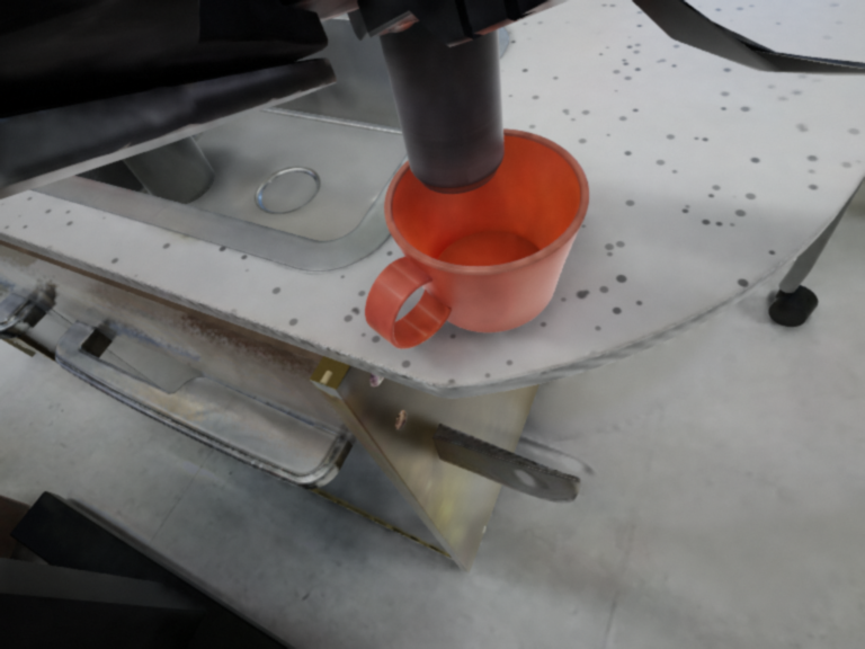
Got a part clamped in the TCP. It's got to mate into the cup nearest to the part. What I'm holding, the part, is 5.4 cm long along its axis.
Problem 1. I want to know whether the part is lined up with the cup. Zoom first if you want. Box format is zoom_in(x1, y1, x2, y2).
zoom_in(280, 0, 670, 390)
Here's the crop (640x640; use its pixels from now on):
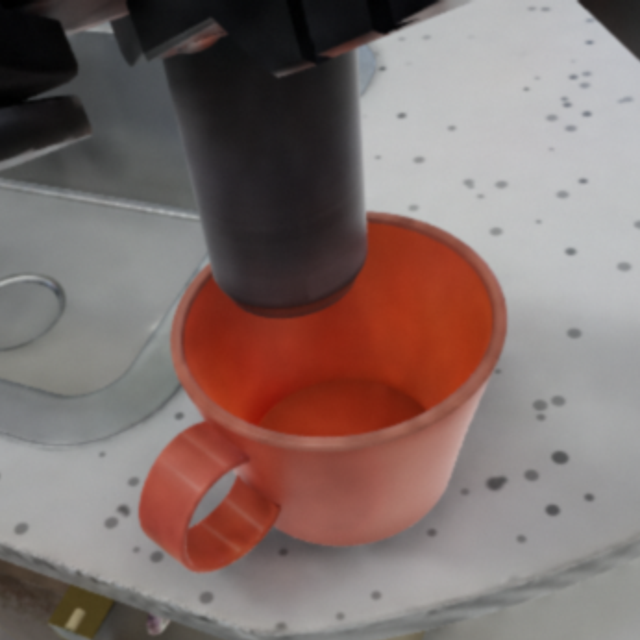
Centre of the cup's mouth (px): (333,315)
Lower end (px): (291,274)
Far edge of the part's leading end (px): (288,233)
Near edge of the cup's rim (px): (347,434)
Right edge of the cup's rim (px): (491,295)
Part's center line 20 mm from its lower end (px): (276,170)
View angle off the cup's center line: 47.6 deg
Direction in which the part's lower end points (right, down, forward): [0.16, 0.58, 0.80]
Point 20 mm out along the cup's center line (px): (326,216)
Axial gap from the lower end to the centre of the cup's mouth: 2.2 mm
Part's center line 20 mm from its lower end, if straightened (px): (278,173)
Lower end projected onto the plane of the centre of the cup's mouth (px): (292,284)
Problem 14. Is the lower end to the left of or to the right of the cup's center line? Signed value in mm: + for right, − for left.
-6.6
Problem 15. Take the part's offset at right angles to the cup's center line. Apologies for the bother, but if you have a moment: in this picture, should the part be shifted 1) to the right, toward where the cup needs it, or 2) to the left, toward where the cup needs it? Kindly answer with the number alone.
1
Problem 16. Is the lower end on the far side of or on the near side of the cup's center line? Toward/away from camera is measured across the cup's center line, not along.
Far side
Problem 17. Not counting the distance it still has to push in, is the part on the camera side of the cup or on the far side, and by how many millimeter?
On the far side, 9.3 mm.
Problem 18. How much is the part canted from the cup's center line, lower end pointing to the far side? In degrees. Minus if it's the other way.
-2.9
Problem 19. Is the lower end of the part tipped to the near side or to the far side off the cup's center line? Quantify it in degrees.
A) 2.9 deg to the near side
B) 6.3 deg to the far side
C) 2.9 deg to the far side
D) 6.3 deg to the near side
A
